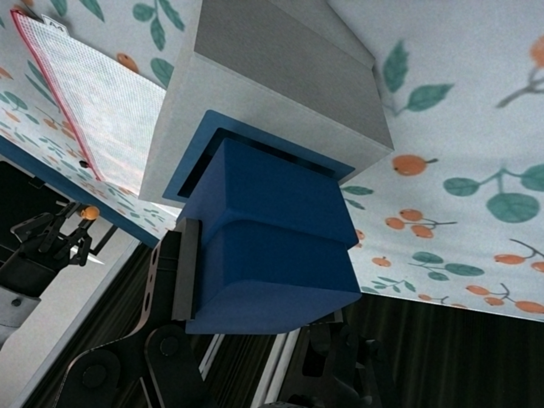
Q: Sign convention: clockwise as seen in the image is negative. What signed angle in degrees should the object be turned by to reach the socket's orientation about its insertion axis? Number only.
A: 2

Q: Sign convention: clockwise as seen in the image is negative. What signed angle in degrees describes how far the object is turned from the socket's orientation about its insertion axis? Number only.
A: -2

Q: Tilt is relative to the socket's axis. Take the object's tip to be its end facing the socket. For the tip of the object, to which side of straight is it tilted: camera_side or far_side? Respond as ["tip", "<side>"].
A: ["tip", "far_side"]

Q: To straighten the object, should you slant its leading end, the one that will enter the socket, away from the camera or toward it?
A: toward

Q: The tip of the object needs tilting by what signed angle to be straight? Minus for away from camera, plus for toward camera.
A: +10°

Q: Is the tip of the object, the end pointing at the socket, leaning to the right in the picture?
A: No

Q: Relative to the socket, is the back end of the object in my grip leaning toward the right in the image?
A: Yes

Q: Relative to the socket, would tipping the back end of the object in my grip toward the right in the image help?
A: No

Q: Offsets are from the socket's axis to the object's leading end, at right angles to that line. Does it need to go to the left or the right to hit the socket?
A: left

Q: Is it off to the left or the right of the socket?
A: right

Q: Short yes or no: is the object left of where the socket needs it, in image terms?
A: No
